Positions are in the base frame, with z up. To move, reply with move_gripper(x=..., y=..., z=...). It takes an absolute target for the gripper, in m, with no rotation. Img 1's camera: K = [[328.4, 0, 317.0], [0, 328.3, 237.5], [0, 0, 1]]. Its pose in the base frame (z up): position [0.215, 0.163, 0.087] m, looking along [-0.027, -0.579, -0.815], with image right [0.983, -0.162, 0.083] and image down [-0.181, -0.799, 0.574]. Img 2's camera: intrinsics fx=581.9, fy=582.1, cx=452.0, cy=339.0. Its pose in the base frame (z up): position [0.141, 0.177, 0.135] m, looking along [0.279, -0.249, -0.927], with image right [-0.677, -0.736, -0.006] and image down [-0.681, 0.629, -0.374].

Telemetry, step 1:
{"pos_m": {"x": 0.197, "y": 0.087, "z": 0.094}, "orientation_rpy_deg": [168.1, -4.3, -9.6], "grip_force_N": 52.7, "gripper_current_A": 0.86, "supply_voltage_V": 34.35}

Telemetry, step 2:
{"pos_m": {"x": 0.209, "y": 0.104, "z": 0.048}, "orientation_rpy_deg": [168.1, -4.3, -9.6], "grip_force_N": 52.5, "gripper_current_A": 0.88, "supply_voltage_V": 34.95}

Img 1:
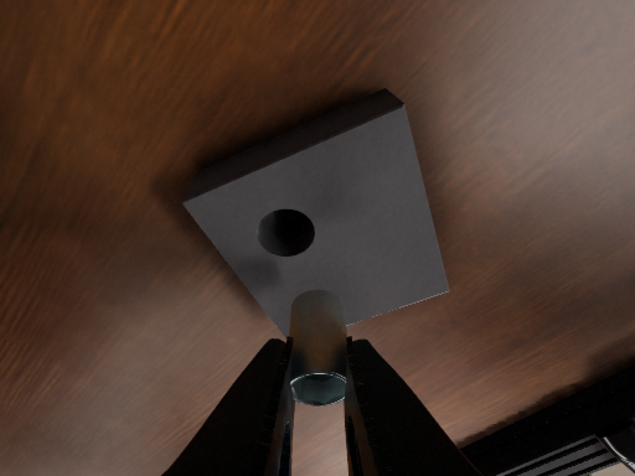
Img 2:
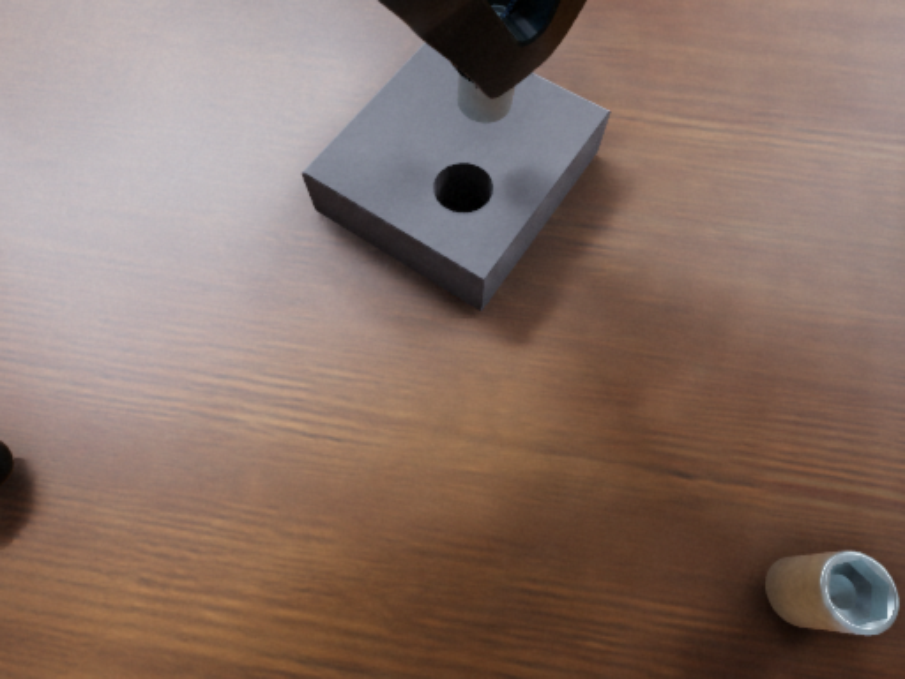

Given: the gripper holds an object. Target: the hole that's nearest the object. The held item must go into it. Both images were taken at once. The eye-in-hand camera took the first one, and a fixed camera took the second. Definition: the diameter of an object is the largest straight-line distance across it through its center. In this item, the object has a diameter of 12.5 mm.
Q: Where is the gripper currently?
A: {"x": 0.209, "y": 0.104, "z": 0.048}

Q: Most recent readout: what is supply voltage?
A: 34.95 V

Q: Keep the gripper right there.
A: move_gripper(x=0.209, y=0.104, z=0.048)

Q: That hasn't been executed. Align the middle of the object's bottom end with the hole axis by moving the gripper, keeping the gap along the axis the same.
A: move_gripper(x=0.204, y=0.115, z=0.048)
